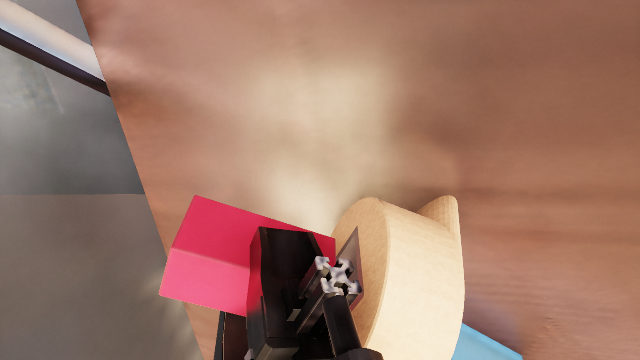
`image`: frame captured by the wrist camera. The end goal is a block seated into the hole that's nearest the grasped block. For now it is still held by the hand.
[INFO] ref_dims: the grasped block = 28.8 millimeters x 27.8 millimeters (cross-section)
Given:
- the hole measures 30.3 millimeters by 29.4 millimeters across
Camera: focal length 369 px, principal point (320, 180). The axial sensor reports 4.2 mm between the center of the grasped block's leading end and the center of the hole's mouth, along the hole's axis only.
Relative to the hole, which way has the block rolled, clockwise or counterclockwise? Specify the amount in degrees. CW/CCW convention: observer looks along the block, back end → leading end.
clockwise, 2 degrees

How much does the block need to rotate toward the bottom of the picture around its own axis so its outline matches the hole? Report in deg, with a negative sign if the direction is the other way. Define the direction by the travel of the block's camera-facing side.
-2

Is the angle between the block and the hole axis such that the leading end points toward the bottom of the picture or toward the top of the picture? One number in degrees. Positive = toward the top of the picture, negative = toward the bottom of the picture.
1

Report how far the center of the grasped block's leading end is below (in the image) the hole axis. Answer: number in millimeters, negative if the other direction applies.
1.6

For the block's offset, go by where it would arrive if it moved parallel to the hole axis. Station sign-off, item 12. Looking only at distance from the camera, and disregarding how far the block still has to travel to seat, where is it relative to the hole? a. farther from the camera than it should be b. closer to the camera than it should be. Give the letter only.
a

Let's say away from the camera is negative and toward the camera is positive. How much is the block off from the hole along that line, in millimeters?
-7.7 mm
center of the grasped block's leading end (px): (322, 284)
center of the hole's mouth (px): (339, 285)
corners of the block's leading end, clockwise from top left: (336, 238), (338, 294), (308, 333), (310, 277)
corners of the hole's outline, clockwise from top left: (354, 234), (359, 293), (323, 339), (323, 279)
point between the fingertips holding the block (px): (261, 261)
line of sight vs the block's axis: 72 degrees
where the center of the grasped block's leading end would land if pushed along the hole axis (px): (331, 287)
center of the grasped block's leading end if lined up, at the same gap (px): (329, 282)
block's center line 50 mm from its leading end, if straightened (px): (204, 248)
